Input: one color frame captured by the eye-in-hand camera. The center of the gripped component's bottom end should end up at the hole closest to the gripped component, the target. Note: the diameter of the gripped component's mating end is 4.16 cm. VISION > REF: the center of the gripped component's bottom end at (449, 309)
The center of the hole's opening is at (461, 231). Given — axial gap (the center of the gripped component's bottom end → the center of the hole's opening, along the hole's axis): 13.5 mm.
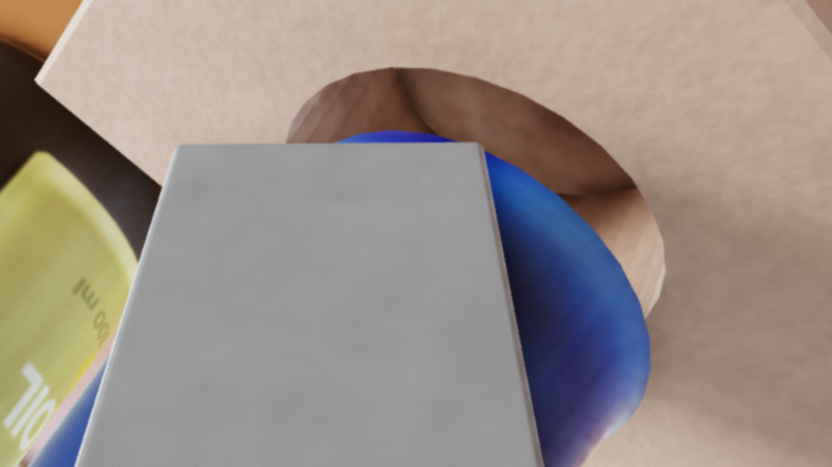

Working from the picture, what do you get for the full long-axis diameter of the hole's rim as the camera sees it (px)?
405

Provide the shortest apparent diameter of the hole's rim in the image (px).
248

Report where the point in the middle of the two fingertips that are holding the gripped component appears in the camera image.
(339, 389)

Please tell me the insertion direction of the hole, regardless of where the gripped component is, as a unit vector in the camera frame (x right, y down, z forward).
[0.41, -0.75, 0.51]

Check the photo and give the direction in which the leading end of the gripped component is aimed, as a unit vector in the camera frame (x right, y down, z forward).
[0.51, -0.61, 0.60]

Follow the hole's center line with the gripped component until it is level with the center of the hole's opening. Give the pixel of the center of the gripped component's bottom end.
(494, 217)

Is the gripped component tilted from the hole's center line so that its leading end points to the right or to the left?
Right

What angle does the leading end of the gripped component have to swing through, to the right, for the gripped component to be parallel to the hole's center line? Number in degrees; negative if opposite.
-9

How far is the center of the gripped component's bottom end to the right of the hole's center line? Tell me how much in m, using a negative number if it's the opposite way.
0.0026

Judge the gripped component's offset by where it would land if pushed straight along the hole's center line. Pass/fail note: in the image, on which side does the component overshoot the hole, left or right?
Right

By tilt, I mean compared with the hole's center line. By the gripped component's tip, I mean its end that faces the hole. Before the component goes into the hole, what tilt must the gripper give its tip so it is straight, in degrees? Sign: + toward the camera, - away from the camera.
+8°

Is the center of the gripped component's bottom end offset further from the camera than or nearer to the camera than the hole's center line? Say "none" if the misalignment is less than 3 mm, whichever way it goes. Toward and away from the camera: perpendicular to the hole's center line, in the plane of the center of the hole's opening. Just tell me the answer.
Nearer

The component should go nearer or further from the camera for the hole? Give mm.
Further, 5.0 mm.
